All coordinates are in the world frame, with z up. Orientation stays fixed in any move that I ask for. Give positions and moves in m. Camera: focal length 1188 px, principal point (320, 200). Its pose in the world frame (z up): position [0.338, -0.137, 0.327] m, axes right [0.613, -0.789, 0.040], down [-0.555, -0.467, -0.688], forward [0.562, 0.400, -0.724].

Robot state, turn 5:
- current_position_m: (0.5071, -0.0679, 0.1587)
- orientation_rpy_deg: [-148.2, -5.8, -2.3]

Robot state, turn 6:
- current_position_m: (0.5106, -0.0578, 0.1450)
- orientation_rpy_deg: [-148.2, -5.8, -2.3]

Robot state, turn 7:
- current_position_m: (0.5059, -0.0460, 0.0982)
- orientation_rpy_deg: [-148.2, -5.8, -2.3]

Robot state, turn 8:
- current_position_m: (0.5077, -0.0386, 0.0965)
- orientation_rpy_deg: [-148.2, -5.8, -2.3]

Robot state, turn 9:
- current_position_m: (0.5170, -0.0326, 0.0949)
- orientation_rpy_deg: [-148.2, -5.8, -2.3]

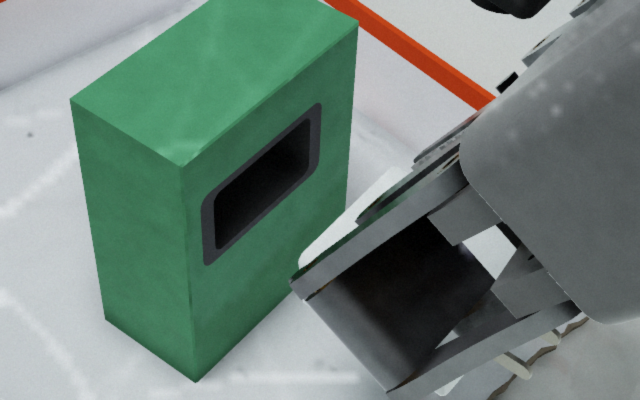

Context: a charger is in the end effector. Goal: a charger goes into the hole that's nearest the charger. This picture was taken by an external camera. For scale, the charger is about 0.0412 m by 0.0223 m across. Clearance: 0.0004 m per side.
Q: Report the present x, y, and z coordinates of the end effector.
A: (0.5170, -0.0326, 0.0949)
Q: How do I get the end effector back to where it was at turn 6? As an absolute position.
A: (0.5106, -0.0578, 0.1450)
